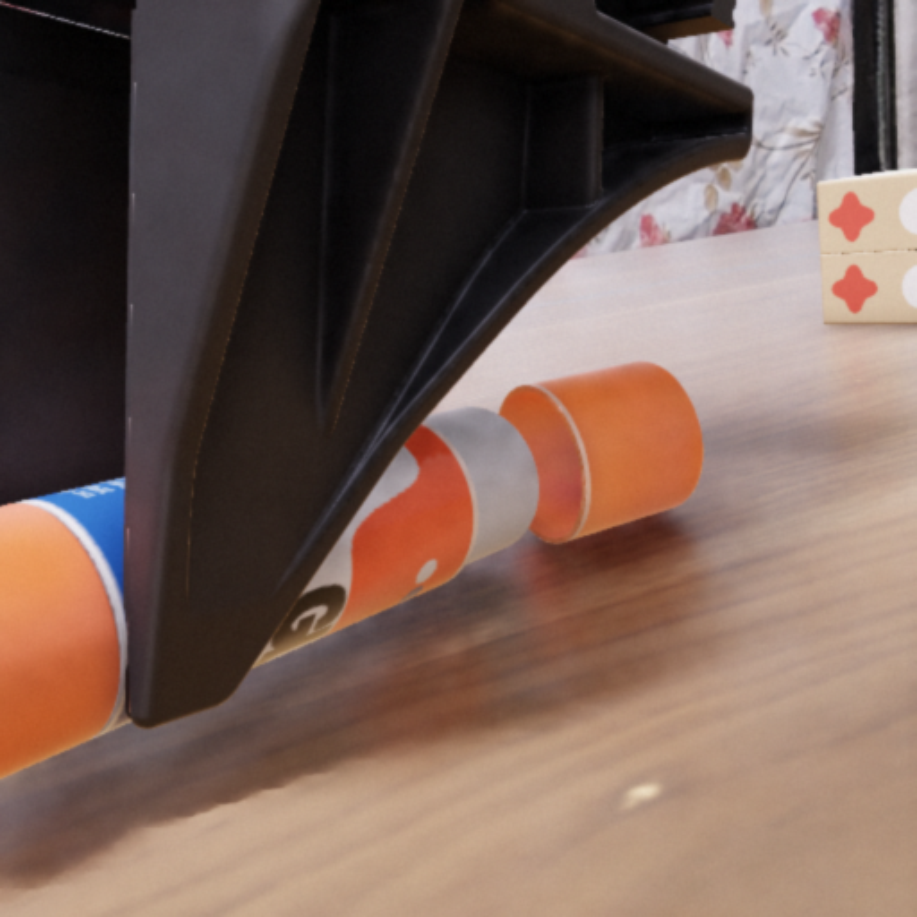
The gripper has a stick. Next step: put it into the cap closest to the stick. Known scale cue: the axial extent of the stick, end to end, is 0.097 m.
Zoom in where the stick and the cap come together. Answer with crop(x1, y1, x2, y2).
crop(200, 260, 640, 700)
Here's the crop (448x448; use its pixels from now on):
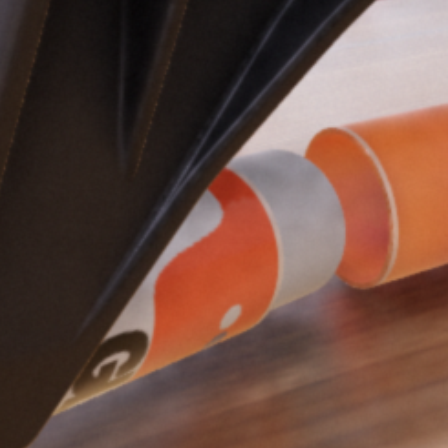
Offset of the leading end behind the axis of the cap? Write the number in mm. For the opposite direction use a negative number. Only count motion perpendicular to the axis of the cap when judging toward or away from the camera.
-0.1
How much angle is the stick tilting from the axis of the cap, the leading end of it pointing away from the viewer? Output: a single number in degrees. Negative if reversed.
25
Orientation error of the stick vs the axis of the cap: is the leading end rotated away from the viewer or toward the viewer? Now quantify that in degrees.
25° away
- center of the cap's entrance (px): (344, 208)
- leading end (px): (282, 223)
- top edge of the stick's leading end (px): (261, 151)
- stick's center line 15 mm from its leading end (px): (223, 242)
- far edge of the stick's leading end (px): (228, 238)
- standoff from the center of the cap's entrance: 11.7 mm
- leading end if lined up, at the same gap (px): (282, 224)
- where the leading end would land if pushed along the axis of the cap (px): (343, 207)
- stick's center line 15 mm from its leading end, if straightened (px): (198, 245)
